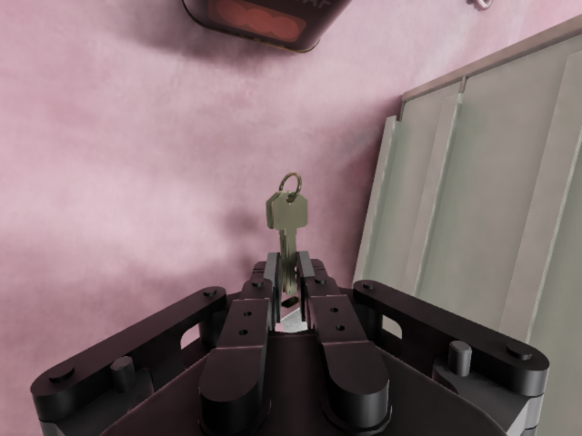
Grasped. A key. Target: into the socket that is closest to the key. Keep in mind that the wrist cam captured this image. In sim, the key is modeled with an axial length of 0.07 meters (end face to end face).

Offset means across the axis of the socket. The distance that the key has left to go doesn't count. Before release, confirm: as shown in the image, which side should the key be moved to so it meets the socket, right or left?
Left
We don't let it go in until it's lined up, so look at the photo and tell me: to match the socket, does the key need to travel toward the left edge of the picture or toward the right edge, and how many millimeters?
Toward the left edge, 1.1 mm
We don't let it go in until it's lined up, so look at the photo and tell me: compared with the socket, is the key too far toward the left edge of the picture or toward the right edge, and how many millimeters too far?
Toward the right edge, 1.1 mm
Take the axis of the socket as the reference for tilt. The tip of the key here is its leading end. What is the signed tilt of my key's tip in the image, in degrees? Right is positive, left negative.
-19.7°
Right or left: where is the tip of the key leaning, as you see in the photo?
left
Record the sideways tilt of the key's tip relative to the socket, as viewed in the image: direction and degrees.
Left, 19.7°
